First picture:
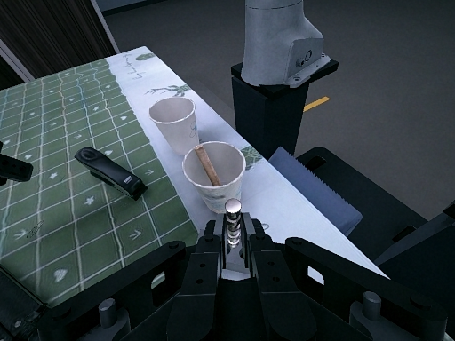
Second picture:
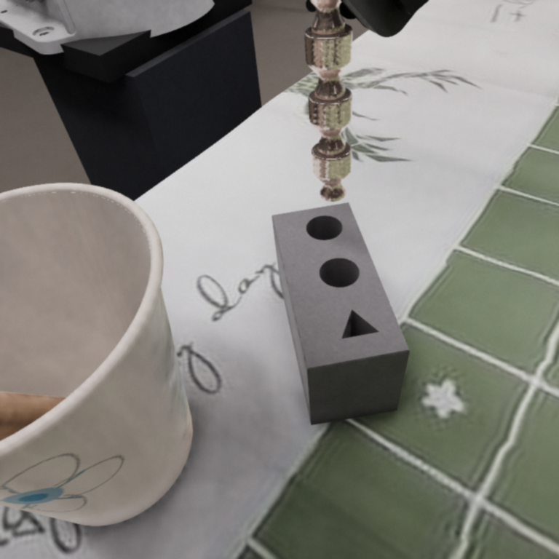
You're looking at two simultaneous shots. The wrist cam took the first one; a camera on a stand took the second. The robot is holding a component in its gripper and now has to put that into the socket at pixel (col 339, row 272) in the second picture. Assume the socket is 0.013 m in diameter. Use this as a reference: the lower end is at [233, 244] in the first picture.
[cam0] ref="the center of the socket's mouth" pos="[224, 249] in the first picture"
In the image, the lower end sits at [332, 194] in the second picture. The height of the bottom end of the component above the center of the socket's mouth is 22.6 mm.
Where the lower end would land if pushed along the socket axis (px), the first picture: [235, 251]
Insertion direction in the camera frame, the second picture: [0.08, 0.67, 0.74]
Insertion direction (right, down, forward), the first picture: [0.10, 0.63, 0.77]
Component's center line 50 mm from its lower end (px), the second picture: [327, 17]
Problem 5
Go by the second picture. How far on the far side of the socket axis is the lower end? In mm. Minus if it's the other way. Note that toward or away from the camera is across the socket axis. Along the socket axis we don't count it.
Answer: 12
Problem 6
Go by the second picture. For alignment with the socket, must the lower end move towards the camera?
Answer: Yes
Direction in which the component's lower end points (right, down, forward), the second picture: [0.10, 0.72, 0.69]
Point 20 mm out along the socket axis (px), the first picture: [222, 242]
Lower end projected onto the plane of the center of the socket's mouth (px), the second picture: [332, 247]
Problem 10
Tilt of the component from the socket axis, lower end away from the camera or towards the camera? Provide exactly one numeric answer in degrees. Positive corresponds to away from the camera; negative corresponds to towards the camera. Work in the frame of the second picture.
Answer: -4.0
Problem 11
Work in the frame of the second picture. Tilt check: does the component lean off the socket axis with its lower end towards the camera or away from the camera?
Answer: Towards
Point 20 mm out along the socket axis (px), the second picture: [339, 226]
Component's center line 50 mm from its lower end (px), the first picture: [233, 223]
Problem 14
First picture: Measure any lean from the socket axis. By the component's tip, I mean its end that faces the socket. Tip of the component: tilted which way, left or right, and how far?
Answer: 3.9° to the left
